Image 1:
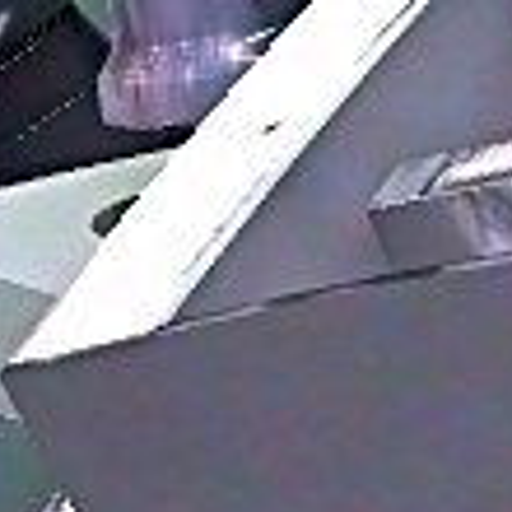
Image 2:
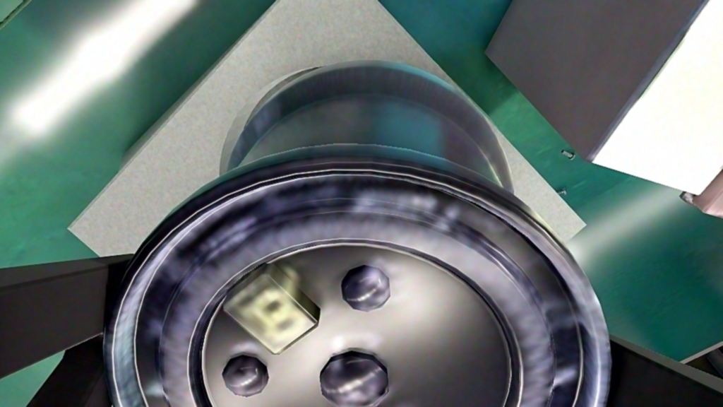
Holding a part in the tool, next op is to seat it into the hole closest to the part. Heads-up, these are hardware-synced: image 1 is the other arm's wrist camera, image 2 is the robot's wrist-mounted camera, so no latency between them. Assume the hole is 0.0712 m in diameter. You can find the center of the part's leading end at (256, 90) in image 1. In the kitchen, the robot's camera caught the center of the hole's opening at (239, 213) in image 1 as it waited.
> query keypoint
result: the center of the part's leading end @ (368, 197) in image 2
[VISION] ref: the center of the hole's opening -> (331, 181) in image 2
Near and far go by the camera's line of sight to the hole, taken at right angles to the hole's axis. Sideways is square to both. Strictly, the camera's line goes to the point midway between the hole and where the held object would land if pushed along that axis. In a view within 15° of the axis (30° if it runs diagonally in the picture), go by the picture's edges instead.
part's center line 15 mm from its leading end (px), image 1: (252, 28)
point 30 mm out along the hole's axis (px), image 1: (250, 93)
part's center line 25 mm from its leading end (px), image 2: (365, 242)
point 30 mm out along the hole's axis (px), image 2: (325, 204)
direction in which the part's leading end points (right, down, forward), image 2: [0.04, -0.40, 0.91]
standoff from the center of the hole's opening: 33.0 mm
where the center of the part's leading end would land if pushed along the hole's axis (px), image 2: (367, 173)
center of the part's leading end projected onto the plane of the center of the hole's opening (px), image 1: (245, 225)
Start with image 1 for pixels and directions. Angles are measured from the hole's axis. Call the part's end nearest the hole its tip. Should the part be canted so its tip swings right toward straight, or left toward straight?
Left
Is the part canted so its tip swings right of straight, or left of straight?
Right
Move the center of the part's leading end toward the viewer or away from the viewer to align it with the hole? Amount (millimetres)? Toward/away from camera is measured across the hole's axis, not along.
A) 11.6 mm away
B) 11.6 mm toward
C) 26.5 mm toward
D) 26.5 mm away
A
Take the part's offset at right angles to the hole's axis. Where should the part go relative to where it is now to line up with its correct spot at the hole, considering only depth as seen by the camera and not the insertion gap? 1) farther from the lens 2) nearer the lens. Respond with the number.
1
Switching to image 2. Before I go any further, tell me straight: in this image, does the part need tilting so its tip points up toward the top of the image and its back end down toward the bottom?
No
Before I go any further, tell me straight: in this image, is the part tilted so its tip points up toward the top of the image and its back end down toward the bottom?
Yes
